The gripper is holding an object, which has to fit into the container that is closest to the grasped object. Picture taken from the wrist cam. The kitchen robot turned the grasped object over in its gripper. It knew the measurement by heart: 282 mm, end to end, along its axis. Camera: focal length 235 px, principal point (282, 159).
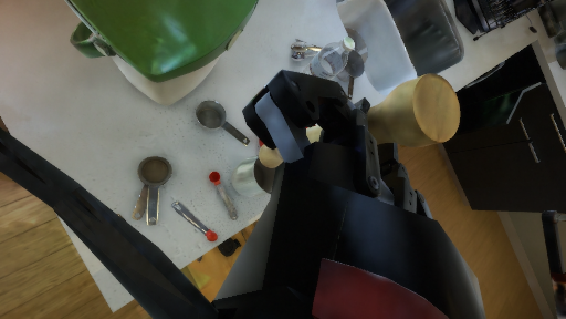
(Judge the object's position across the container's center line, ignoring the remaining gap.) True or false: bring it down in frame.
True
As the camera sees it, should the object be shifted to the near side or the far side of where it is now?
the far side
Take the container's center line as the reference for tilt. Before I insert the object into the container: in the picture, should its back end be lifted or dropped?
Lifted
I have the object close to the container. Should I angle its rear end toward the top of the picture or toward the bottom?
Top
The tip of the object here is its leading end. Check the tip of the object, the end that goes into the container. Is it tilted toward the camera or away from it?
Away from it
